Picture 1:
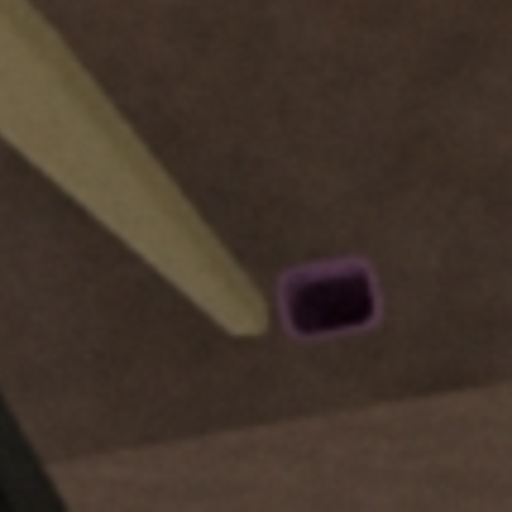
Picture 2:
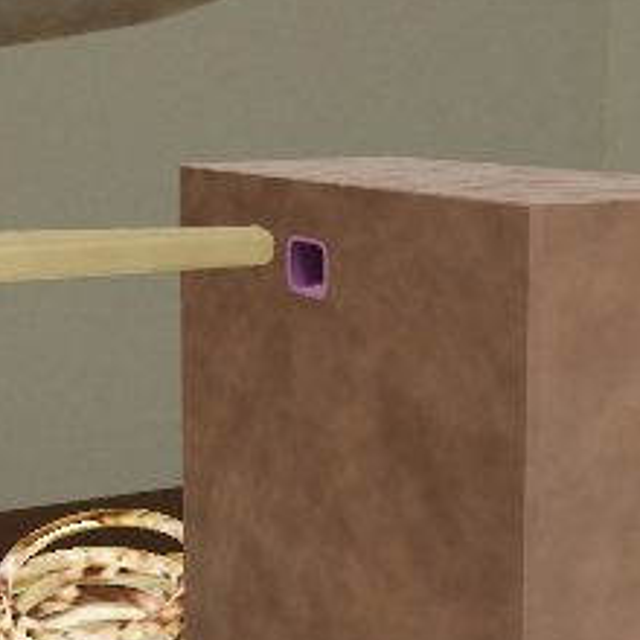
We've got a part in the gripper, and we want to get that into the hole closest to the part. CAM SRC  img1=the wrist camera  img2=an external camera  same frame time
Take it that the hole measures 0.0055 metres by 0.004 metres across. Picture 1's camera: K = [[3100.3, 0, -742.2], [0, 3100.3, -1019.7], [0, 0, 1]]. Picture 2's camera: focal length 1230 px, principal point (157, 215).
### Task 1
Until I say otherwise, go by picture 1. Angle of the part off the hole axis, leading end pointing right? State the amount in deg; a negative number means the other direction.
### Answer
0
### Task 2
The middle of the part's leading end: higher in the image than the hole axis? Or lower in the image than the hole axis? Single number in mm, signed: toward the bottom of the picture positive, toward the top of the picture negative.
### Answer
+2
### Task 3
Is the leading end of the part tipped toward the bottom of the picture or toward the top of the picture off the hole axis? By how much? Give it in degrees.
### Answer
1 deg up
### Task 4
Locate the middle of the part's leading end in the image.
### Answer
(248, 315)
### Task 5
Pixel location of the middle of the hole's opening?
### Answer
(328, 298)
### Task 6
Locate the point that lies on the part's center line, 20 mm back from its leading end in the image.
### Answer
(136, 200)
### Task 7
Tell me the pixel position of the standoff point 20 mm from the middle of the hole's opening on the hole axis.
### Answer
(221, 177)
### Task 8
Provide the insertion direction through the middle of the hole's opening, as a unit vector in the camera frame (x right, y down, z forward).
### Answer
[0.53, 0.62, 0.58]
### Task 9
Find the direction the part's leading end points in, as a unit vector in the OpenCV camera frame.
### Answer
[0.53, 0.60, 0.60]
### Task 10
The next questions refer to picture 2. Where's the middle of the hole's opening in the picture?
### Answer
(306, 266)
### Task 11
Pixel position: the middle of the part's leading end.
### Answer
(266, 245)
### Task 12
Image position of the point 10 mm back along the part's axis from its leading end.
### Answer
(146, 250)
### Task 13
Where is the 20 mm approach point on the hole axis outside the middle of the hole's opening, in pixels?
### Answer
(75, 284)
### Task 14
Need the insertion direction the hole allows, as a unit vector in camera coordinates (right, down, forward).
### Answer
[0.92, -0.05, 0.39]
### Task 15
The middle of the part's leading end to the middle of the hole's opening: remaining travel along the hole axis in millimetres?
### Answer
6 mm
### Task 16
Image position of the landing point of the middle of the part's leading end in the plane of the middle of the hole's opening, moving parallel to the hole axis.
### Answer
(331, 240)
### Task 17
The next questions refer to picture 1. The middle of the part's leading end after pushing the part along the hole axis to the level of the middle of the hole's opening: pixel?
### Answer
(279, 348)
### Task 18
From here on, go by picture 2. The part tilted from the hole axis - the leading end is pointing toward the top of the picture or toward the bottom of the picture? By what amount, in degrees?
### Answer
1 deg down
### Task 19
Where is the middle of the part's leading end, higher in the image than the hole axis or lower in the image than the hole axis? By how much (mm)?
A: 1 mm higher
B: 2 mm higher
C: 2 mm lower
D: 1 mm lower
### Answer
B
